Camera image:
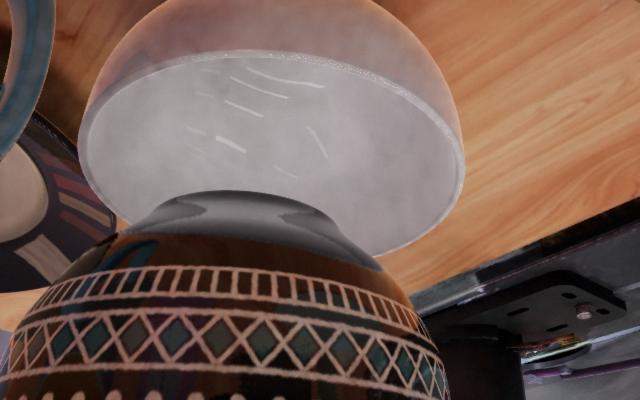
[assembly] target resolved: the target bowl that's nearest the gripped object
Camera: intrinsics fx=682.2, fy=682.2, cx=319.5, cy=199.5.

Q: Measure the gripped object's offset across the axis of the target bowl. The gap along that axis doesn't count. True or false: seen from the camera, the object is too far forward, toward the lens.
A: True
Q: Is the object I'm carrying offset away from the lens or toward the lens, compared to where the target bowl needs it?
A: It's offset toward the lens.
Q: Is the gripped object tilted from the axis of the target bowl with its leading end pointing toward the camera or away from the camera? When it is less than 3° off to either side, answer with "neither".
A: Toward
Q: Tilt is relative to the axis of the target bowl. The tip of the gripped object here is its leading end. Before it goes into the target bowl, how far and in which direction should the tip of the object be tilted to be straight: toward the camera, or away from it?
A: 6° away from the camera
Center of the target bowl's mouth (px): (272, 186)
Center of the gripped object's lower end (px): (245, 230)
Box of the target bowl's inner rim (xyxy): [86, 59, 456, 266]
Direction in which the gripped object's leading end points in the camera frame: [0.04, -0.90, 0.43]
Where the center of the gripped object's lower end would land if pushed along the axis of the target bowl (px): (252, 166)
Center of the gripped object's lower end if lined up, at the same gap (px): (267, 248)
